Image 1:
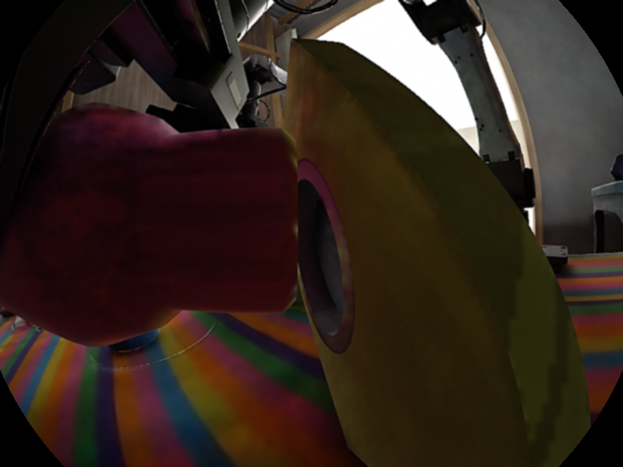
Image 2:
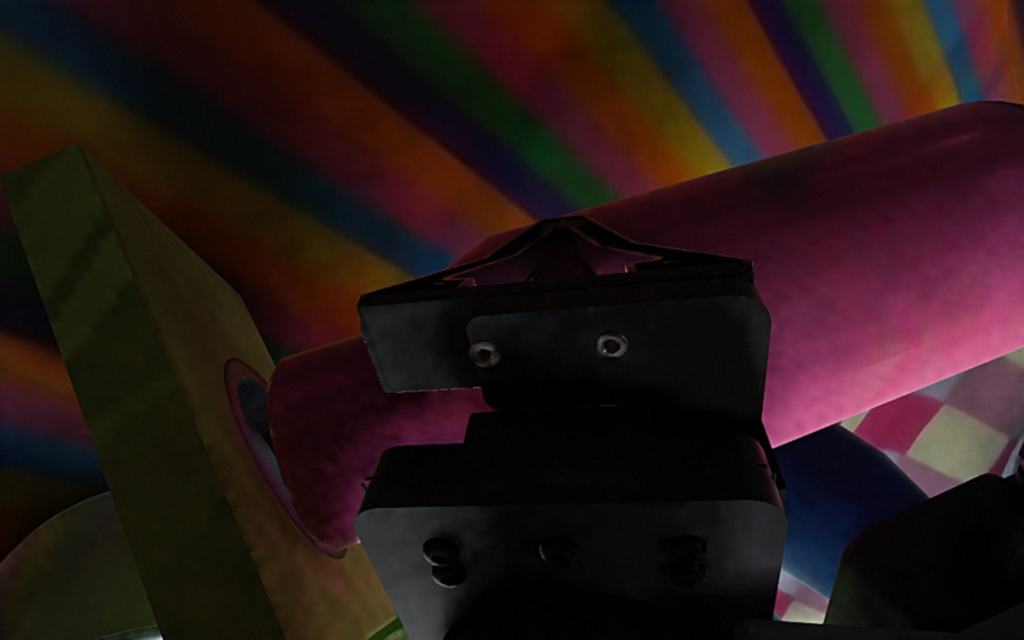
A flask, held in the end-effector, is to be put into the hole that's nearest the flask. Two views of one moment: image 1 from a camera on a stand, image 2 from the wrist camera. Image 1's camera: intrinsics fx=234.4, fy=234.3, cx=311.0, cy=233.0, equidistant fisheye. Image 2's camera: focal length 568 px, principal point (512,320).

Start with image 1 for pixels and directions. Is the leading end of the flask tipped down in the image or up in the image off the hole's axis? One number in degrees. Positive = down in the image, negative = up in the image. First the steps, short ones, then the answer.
Leading end at (293,220)
50 mm back along its center line: (157,222)
If it were straight, that would be at (149,243)
The difference has a component of 22.4 px up in the image
At about 2.87 px/mm, that's 22.4 / 2.87 = 7.8 mm
Its tail end leans asin(7.8 / 50) = 9° that way, so its leading end points down in the image
So: 9
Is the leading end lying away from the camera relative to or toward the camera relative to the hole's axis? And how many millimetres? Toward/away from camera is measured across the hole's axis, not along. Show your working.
Image 1: leading end at (293,220), hole at (311,258)
Image 2: leading end at (300,455), hole at (290,455)
Let g be the gap along the axis, d the offset away from image 1's camera, and s the offset downward in image 1
s ≈ -14.5 mm
In image 1 it looks 3.4 mm out along the axis: 0.97 g + 0.24 d + 0.02 s = 3.4
In image 2 it looks 1.6 mm across the axis (down is positive): 0.72 d - 0.69 s = 1.6
Solving: g = 6.7 mm, d = -11.7 mm
So: Toward, 11.7 mm
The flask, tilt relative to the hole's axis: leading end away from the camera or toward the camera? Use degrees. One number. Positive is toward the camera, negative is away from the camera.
8
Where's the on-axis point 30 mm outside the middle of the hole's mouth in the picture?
(233,272)
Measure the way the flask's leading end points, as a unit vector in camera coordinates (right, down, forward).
[0.99, -0.01, 0.11]
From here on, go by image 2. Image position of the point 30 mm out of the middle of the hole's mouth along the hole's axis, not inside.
(371,409)
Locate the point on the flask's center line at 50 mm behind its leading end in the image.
(457,402)
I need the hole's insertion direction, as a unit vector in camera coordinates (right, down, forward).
[-0.85, 0.49, -0.20]
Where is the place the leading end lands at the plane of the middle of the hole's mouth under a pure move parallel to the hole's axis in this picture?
(279,467)
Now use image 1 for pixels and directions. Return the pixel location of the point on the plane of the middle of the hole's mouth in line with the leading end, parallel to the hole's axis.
(312,217)
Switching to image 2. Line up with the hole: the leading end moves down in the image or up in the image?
Up
